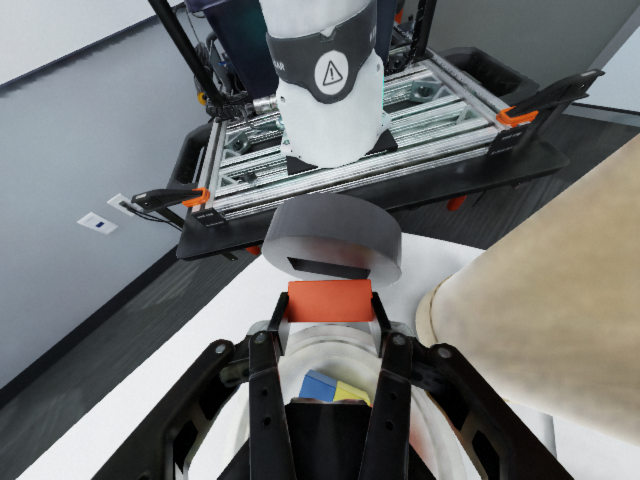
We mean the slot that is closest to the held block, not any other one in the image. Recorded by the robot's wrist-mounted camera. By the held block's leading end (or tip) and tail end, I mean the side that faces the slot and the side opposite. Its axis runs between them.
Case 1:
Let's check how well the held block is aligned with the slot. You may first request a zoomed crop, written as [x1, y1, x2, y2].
[220, 230, 410, 420]
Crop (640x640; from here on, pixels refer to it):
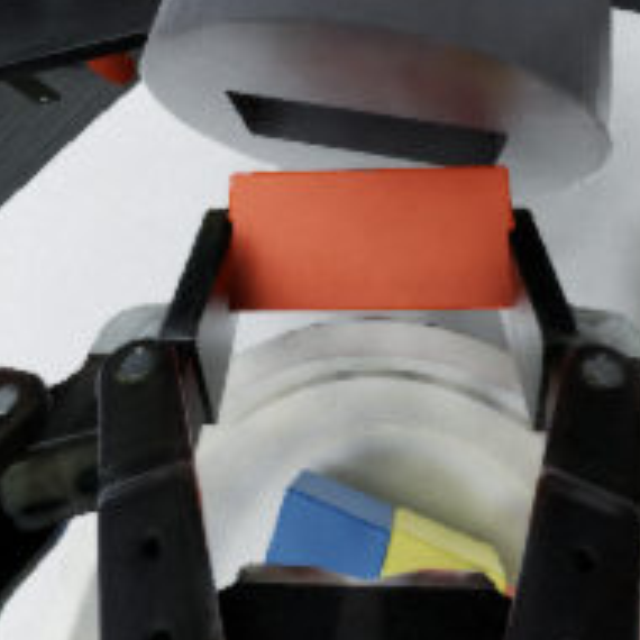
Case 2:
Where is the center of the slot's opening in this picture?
(364, 134)
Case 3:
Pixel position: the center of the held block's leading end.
(368, 175)
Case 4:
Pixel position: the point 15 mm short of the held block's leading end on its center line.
(370, 244)
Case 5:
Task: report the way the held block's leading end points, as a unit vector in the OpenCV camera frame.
[-0.02, -0.94, 0.33]
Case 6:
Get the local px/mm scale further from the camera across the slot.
1.4
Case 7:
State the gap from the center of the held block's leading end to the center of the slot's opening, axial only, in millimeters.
9.1
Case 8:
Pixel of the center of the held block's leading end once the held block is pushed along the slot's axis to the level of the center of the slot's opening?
(374, 138)
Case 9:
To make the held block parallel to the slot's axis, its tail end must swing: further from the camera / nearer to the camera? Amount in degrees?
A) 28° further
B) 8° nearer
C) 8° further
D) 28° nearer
B
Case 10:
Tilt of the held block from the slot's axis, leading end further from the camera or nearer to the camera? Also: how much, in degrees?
8° nearer
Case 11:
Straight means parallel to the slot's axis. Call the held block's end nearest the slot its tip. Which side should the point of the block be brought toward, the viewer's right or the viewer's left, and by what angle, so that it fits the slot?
The viewer's right, 12°
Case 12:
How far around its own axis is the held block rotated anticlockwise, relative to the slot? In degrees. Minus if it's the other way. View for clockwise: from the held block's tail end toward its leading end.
-1
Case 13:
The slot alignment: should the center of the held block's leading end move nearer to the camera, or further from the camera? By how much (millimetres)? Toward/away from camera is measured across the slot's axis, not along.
Can't tell exactly from this view: somewhere between 8.0 mm nearer and 2.0 mm further. I'd look again from closer, or from another side.
